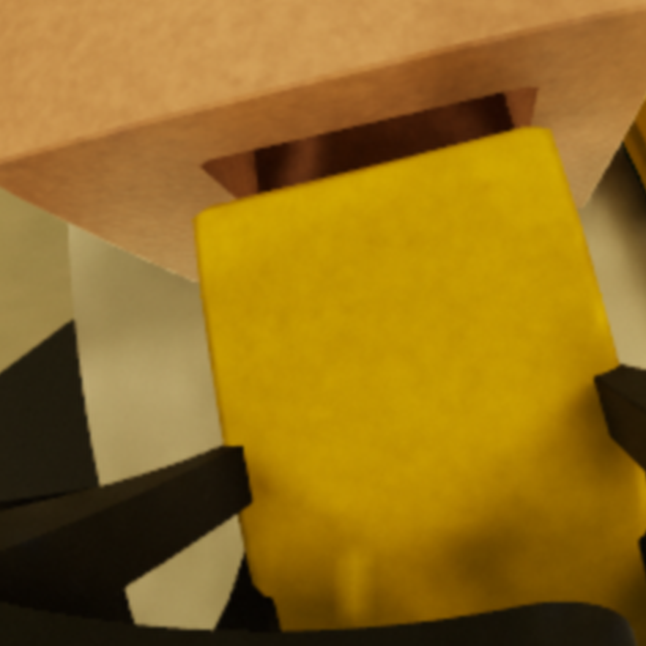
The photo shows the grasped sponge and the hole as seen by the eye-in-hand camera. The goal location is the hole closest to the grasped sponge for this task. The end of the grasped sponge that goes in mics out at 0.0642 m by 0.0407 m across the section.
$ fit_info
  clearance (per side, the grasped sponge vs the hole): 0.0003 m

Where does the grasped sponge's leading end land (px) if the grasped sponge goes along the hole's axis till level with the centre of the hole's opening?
(376, 153)
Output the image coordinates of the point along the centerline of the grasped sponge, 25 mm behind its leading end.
(410, 321)
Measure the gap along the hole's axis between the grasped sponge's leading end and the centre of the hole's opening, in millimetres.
9
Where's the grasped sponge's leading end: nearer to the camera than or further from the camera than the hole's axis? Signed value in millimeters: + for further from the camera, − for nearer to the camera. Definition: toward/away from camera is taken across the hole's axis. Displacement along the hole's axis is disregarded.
-6
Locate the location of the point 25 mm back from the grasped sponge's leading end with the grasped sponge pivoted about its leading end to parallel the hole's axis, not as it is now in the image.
(411, 320)
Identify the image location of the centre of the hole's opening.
(380, 164)
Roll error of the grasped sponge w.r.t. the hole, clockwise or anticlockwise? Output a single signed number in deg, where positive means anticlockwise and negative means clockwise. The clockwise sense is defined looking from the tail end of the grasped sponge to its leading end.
+5
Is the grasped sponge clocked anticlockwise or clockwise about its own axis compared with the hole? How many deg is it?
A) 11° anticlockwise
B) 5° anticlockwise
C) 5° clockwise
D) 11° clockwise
B
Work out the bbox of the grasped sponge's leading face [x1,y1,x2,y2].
[190, 114, 544, 248]
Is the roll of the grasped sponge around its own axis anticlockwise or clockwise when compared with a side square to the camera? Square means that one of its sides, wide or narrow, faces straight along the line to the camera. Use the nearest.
Anticlockwise
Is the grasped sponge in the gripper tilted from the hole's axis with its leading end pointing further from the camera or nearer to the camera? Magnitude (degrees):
1° nearer
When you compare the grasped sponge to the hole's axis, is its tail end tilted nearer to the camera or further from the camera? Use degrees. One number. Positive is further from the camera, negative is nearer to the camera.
+1
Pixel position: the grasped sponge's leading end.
(384, 195)
